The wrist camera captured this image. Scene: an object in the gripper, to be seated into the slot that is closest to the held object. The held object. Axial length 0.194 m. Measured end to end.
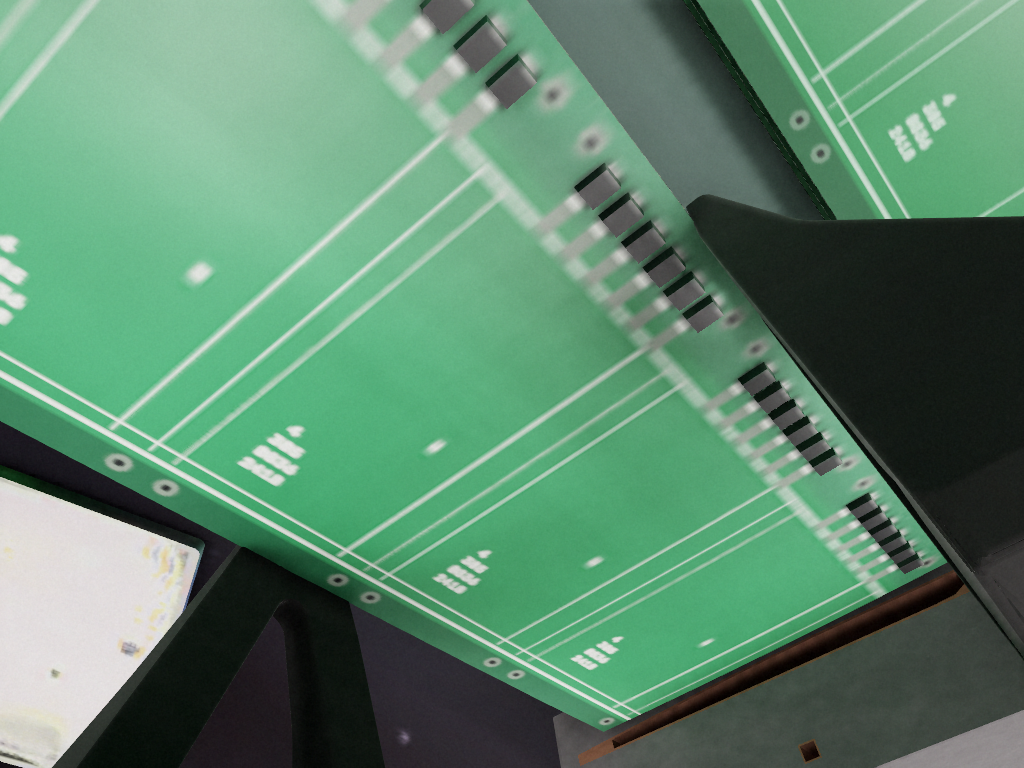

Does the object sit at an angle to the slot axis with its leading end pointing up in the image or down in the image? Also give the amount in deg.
1 degree down

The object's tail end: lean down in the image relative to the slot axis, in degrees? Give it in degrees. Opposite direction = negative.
-1

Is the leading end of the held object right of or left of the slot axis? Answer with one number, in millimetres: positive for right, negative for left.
-1

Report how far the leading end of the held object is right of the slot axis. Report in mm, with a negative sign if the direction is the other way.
-1

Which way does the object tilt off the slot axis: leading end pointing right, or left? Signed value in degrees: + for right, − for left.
0

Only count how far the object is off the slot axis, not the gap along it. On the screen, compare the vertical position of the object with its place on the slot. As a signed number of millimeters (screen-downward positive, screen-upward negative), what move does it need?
+3 mm

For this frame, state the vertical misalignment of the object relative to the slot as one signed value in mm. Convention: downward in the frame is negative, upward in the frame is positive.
+3 mm
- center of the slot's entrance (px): (775, 665)
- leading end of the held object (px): (761, 651)
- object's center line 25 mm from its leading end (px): (701, 604)
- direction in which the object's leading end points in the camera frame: [0.63, 0.54, 0.56]
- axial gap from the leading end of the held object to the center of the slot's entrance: 2 mm
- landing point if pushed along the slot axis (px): (766, 655)
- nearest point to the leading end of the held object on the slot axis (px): (770, 662)
